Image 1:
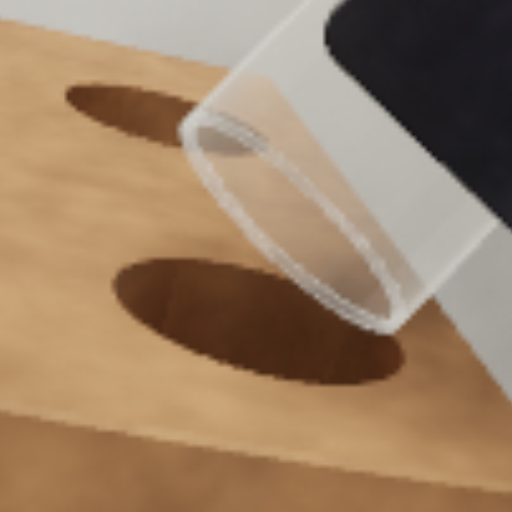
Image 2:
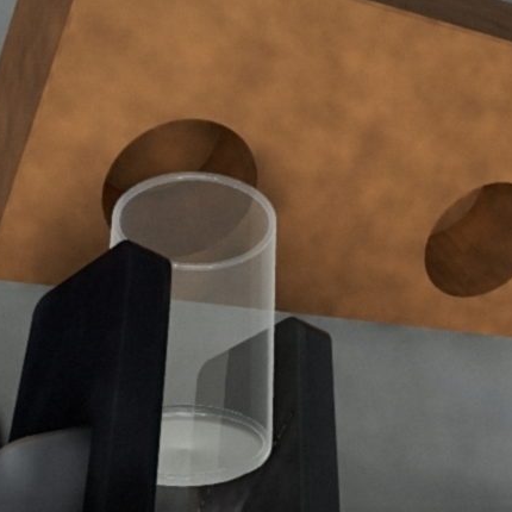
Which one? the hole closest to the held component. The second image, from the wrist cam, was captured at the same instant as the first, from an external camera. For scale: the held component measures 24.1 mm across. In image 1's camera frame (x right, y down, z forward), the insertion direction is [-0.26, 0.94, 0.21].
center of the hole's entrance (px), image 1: (259, 317)
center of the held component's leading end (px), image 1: (291, 224)
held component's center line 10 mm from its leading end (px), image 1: (376, 137)
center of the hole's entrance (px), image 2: (181, 190)
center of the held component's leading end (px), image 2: (194, 221)
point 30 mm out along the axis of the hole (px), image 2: (238, 308)
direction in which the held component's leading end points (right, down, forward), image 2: [-0.03, -0.71, 0.70]
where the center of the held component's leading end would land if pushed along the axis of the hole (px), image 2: (180, 192)
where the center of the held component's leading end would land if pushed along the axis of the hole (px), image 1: (264, 318)
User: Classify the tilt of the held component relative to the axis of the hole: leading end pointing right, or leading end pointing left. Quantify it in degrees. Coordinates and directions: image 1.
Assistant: left, 27.7 degrees
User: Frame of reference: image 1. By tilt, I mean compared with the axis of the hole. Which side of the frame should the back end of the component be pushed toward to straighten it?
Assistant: Left
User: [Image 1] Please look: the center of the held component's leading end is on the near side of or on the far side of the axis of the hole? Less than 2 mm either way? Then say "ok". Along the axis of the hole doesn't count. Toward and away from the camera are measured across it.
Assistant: ok
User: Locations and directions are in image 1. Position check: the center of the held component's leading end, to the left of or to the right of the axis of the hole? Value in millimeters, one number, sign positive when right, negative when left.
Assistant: 0.4
